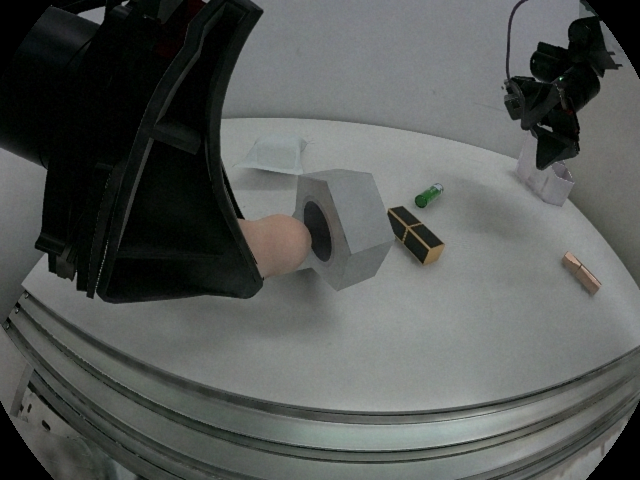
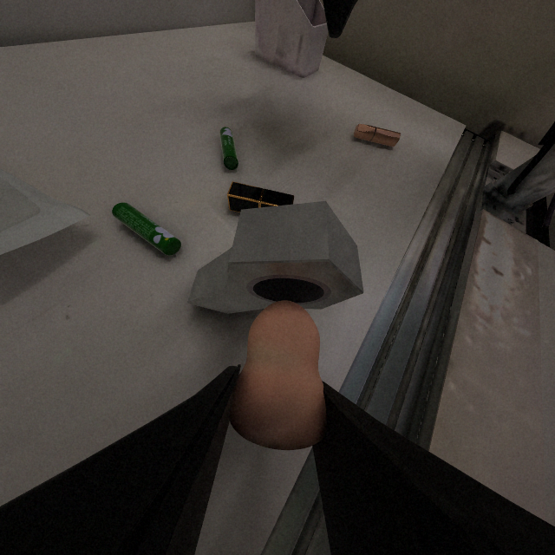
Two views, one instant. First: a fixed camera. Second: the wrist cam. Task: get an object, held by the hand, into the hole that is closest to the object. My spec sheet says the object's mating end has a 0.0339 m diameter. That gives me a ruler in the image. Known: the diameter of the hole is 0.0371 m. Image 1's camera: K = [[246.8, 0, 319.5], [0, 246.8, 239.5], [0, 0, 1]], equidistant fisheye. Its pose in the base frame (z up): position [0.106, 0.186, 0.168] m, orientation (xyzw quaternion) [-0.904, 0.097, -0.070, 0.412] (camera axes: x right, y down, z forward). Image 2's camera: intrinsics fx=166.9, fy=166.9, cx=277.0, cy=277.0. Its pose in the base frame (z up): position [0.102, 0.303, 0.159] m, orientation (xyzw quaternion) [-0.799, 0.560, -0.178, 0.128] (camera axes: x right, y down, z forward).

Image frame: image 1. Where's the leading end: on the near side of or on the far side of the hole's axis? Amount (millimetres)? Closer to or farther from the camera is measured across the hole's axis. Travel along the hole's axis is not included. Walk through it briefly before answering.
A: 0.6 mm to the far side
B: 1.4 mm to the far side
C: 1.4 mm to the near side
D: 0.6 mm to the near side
Image 1: leading end at [310, 235], hole at [316, 231]
Image 2: leading end at [286, 300], hole at [287, 292]
Let g be the gap along the axis, d the offset away from image 1's camera, and s the offset downward in image 1
s ≈ 1.3 mm
In image 1 it looks 4.0 mm out along the axis: 0.93 g + 0.36 d = 4.0
In image 2 it looks -0.5 mm across the axis (right is positive): -0.84 d + 0.54 s = -0.5
Solving: g = 3.7 mm, d = 1.4 mm
Answer: B
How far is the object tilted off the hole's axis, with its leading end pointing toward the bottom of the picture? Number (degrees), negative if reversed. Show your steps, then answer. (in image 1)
Leading end at [310, 235]
30 mm back along its center line: [261, 249]
If it were straight, that would be at [261, 249]
The difference has a component of 0.6 px toward the top of the picture
At about 1.8 px/mm, that's 0.6 / 1.8 = 0.3 mm
Its rear end leans asin(0.3 / 30) = 1° that way, so its leading end points toward the bottom of the picture
Answer: 1
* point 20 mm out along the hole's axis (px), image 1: [284, 240]
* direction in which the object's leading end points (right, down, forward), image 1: [0.90, -0.25, 0.37]
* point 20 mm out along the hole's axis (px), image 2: [285, 331]
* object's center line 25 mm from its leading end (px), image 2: [282, 351]
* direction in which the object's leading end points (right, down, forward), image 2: [0.09, -0.90, 0.42]
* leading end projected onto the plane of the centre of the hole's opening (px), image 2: [286, 293]
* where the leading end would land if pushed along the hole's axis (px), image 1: [316, 234]
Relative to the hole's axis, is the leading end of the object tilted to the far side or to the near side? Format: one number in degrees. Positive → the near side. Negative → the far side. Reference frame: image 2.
0
